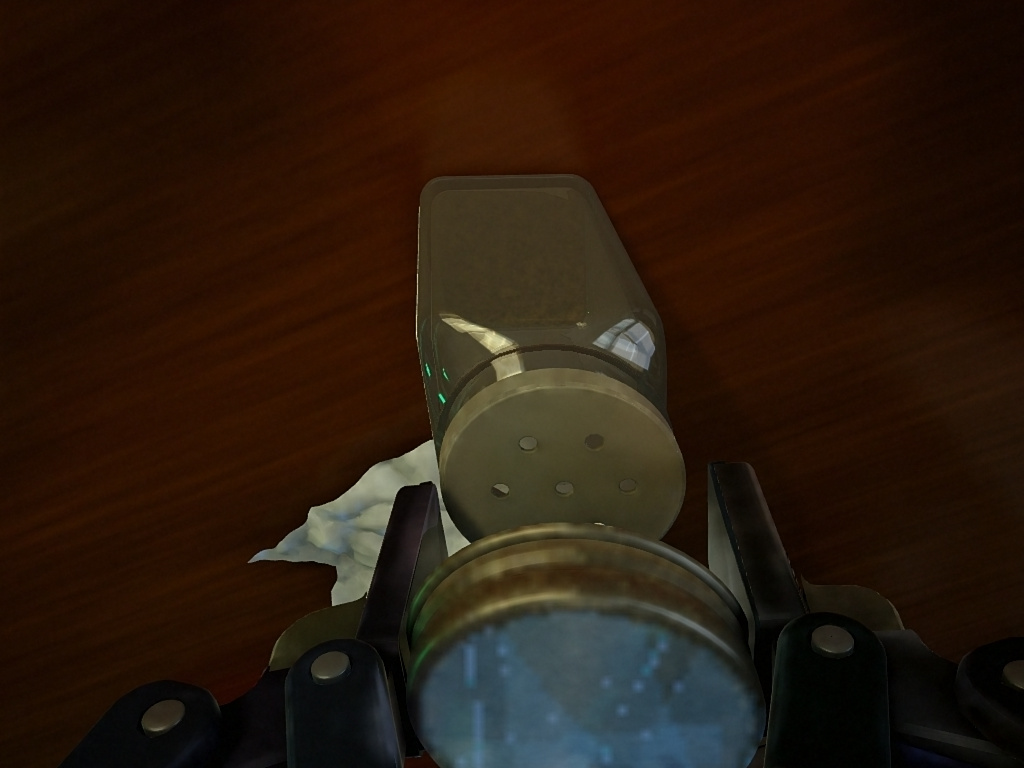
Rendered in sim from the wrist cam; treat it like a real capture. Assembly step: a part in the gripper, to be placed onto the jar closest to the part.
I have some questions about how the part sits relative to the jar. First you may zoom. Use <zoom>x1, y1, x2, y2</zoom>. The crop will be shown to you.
<zoom>260, 218, 810, 768</zoom>
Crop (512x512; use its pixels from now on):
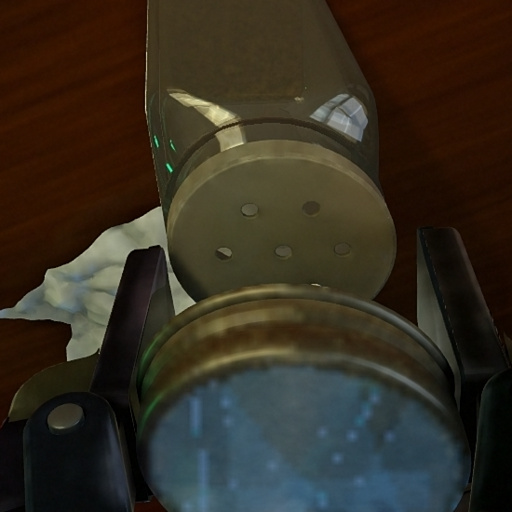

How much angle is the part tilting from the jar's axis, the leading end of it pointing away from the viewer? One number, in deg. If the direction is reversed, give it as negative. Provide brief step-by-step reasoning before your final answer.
If it were straight, the part would be seen about 50° from end-on
It's seen about 51° from end-on
Its rear end leans 51 - 50 = 1° away from the viewer, so its leading end points toward the viewer
Answer: -1

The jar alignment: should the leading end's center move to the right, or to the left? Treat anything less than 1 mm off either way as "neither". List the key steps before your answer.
Leading end at (297, 401), jar at (284, 251)
Gap along the axis ≈ 33.9 mm
Pushed straight on, it lands at (273, 251)
Its miss has a component of 11.1 px to the left
Scale that way ≈ 5.59 px/mm
Offset = 11.1 / 5.59 = 2.0 mm
Answer: Right

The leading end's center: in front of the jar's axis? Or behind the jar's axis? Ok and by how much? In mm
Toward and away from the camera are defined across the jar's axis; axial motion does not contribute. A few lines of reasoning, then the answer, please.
Leading end at (297, 401), jar at (284, 251)
Gap along the axis ≈ 33.9 mm
Pushed straight on, it lands at (273, 251)
Its miss has a component of 2.5 px toward the viewer
Scale that way ≈ 4.31 px/mm
Offset = 2.5 / 4.31 = 0.6 mm
Answer: In front, 0.6 mm
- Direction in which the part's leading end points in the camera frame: [0.03, -0.56, 0.83]
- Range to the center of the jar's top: 14.8 cm
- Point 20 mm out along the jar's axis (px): (299, 332)
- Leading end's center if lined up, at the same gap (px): (311, 401)
